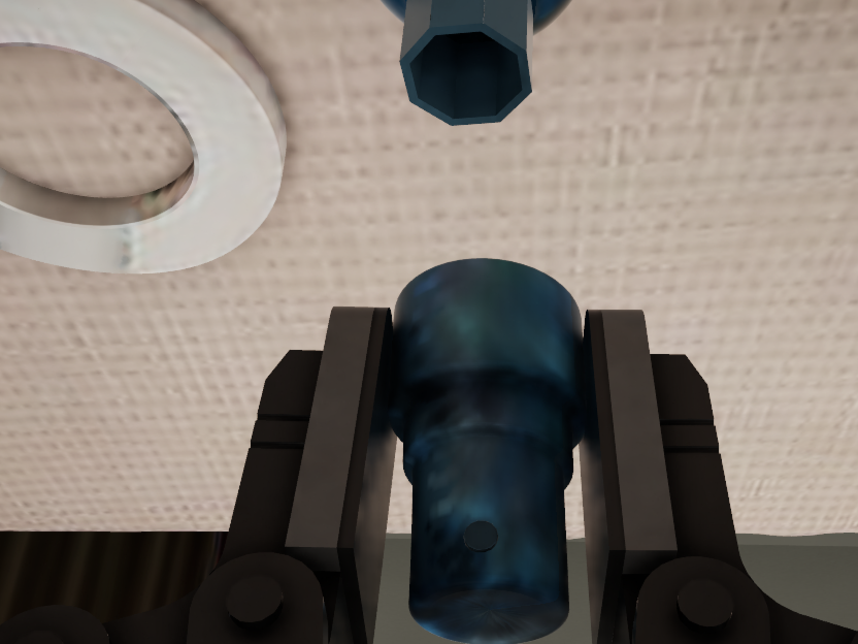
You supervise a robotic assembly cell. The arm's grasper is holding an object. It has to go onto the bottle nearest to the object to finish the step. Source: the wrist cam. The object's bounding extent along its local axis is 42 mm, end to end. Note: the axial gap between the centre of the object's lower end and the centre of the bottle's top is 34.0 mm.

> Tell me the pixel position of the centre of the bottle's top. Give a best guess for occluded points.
(466, 78)

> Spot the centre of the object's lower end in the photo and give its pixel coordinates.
(488, 317)

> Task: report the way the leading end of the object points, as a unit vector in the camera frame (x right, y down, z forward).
[0.01, -0.79, 0.61]

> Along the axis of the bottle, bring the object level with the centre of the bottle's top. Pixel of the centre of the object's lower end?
(493, 133)

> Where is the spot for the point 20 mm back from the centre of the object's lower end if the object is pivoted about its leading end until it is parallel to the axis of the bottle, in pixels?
(484, 450)

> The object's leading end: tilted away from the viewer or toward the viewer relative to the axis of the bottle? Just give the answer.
Away

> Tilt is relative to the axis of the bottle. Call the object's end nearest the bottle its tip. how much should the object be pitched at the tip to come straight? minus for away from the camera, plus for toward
+3°

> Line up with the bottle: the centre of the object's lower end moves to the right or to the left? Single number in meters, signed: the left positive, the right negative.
0.004

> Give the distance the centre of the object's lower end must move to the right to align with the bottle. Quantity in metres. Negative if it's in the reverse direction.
-0.004

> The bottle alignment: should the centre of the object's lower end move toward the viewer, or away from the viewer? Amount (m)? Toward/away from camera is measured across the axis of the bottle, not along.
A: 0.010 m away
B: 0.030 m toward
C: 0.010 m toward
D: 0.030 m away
C
